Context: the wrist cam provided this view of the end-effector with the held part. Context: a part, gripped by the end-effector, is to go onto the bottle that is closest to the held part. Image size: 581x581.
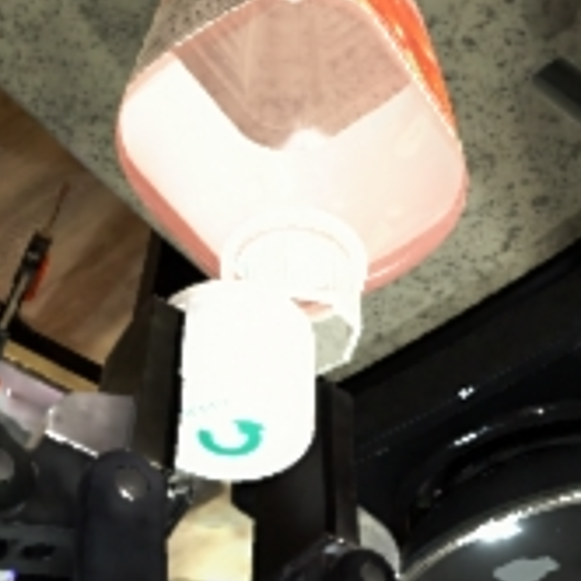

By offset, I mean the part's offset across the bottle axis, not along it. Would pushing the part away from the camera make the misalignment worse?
No
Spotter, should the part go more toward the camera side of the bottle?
No
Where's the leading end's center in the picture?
[233, 340]
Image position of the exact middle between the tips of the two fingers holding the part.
[228, 374]
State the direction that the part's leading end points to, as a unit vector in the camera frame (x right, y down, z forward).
[0.10, -0.49, 0.87]
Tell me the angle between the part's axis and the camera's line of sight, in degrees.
43 degrees
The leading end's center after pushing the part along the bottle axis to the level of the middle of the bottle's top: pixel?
[235, 321]
